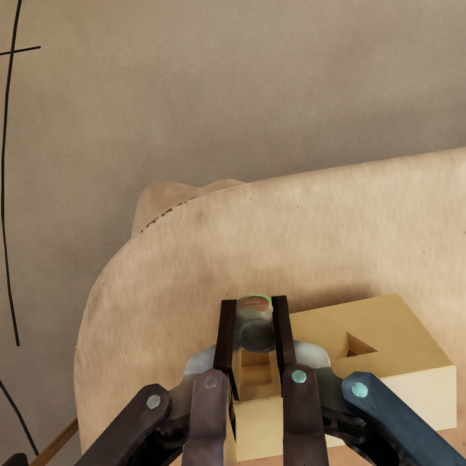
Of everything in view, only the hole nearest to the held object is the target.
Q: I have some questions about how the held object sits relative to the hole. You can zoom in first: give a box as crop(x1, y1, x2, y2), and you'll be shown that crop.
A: crop(210, 270, 370, 430)
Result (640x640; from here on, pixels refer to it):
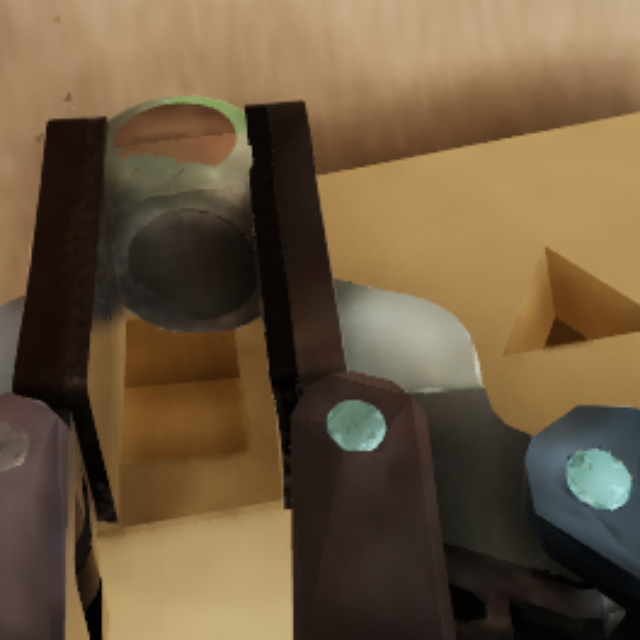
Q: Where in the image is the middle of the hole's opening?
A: (148, 385)
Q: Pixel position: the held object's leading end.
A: (203, 278)
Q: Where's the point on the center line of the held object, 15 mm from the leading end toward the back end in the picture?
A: (178, 170)
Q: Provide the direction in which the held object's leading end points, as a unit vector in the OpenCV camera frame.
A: [0.22, 0.90, 0.37]
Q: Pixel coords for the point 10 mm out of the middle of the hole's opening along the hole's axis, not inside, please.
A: (129, 320)
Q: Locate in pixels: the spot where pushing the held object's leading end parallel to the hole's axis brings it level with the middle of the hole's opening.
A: (229, 374)
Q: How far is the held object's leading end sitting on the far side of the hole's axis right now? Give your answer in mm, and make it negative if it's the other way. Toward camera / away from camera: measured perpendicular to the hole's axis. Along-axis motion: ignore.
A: -2.1
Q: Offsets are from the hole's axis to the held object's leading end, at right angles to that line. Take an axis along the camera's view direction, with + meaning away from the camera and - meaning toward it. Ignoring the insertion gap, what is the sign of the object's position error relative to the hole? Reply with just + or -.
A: -
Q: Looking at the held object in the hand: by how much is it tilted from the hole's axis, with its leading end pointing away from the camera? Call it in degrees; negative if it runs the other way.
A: -1
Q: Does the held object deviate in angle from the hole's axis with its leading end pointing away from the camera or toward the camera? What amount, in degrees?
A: toward, 1°
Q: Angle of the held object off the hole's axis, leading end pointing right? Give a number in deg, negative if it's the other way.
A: -1
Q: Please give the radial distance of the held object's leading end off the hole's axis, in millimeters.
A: 9.8 mm
